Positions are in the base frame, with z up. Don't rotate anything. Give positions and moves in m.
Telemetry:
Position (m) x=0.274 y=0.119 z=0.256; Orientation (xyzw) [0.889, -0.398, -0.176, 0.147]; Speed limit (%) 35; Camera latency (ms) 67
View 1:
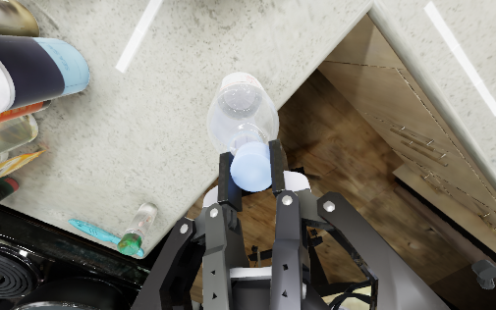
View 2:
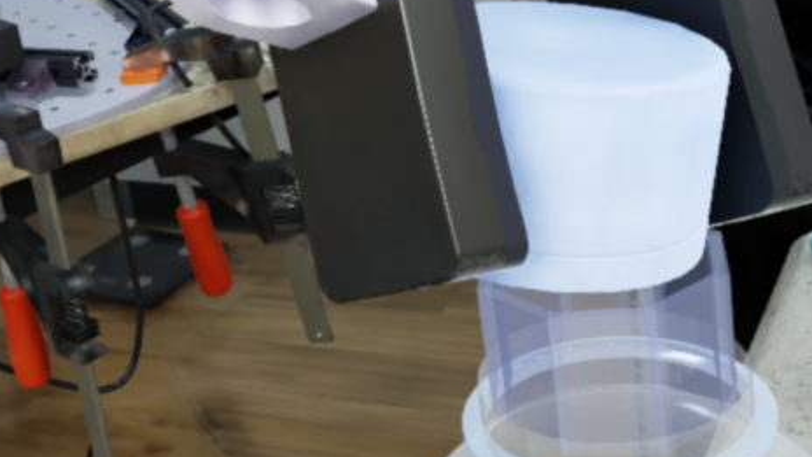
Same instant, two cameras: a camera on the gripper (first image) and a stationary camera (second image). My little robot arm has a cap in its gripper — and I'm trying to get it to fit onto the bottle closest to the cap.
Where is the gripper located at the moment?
x=0.274 y=0.119 z=0.256
